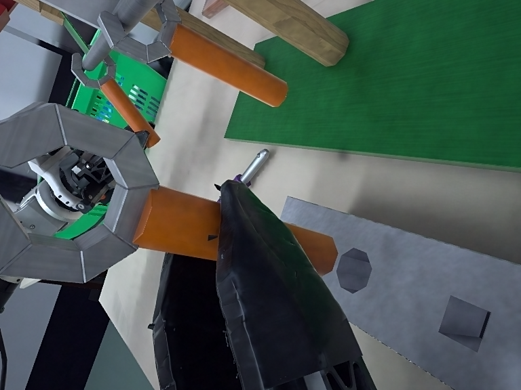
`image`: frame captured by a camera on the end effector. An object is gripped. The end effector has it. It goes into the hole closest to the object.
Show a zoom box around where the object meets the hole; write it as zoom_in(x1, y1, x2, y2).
zoom_in(280, 170, 450, 340)
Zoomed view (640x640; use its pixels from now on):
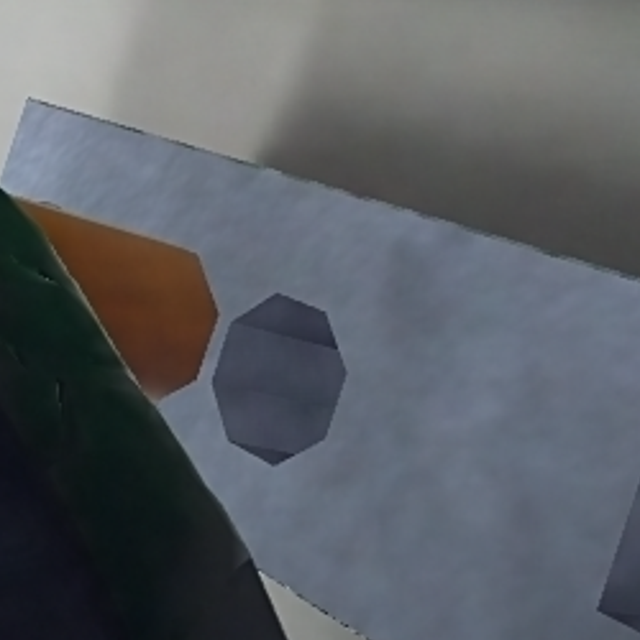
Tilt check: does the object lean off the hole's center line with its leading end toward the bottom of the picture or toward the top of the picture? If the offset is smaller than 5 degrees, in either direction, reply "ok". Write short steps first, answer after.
Leading end at [149, 320]
10 mm back along its center line: [79, 303]
If it were straight, that would be at [69, 300]
The difference has a component of 1.2 px toward the bottom of the picture
At about 11.19 px/mm, that's 1.2 / 11.19 = 0.1 mm
Its back end leans asin(0.1 / 10) = 1° that way, so its leading end points toward the top of the picture
Answer: ok
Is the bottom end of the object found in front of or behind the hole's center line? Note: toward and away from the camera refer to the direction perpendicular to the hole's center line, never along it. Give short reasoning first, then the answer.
Leading end at [149, 320], hole at [275, 377]
Gap along the axis ≈ 29.6 mm
Pushed straight in, it lands at [351, 371]
Its miss has a component of 73.3 px toward the viewer
Scale that way ≈ 7.41 px/mm
Offset = 73.3 / 7.41 = 9.9 mm
Answer: In front
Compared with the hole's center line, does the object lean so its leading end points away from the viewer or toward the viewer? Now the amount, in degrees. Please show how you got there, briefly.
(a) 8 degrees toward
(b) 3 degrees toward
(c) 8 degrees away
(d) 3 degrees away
If it were straight, the object would be seen about 47° from end-on
It's seen about 39° from end-on
Its back end leans 47 - 39 = 8° toward the viewer, so its leading end points away from the viewer
Answer: c
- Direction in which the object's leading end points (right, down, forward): [0.73, 0.25, 0.64]
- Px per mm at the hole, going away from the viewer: 7.0
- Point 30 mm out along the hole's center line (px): [73, 330]
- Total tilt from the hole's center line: 8 degrees
